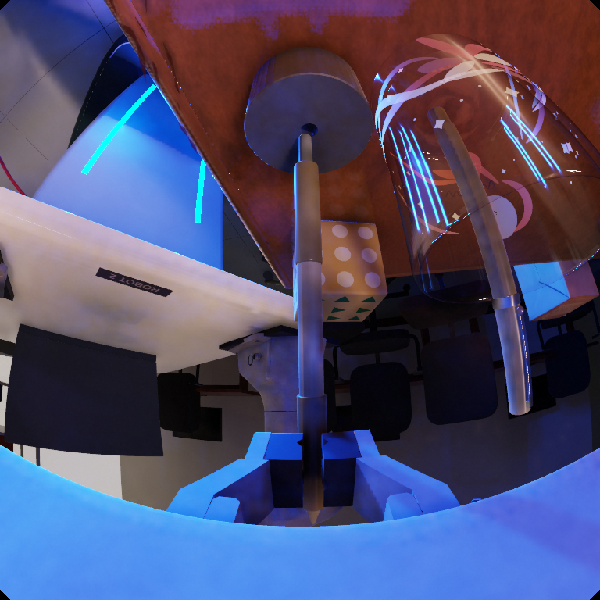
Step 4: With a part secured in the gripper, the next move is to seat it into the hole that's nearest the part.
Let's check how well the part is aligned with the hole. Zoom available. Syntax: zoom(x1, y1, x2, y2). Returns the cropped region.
zoom(220, 90, 340, 210)
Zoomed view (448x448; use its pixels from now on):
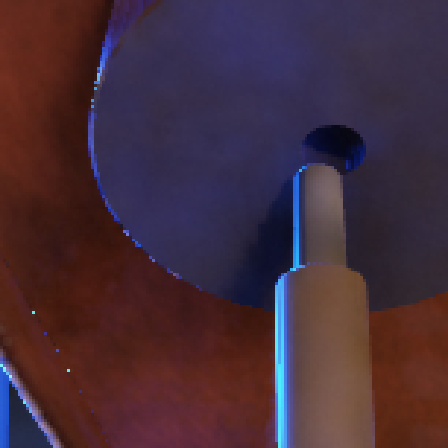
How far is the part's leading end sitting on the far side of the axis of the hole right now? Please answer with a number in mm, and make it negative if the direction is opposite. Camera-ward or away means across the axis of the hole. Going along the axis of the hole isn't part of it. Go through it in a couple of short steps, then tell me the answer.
Leading end at x=317, y=175, hole at x=333, y=150
Gap along the axis ≈ 0.9 mm
Pushed straight in, it lands at x=317, y=171
Its miss has a component of 19.3 px further from the camera
Scale that way ≈ 7.58 px/mm
Offset = 19.3 / 7.58 = 2.5 mm
Final answer: 2.5
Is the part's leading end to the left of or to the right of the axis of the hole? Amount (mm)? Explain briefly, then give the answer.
Leading end at x=317, y=175, hole at x=333, y=150
Gap along the axis ≈ 0.9 mm
Pushed straight in, it lands at x=317, y=171
Its miss has a component of 17.9 px to the left
Scale that way ≈ 9.81 px/mm
Offset = 17.9 / 9.81 = 1.8 mm
Final answer: 1.8 mm left
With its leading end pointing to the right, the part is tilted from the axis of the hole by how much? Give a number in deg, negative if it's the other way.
2
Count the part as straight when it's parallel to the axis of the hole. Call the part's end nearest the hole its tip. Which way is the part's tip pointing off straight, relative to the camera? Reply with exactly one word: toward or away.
toward
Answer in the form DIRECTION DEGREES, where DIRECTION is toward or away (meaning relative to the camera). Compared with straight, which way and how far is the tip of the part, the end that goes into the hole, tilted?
toward 15
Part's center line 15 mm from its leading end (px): x=321, y=291
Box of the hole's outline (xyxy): [300, 124, 366, 176]
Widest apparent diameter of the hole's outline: 66 px
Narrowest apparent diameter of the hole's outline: 51 px
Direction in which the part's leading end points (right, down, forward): [-0.02, -0.99, 0.12]
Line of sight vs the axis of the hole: 34 degrees
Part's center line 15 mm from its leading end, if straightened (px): x=323, y=265
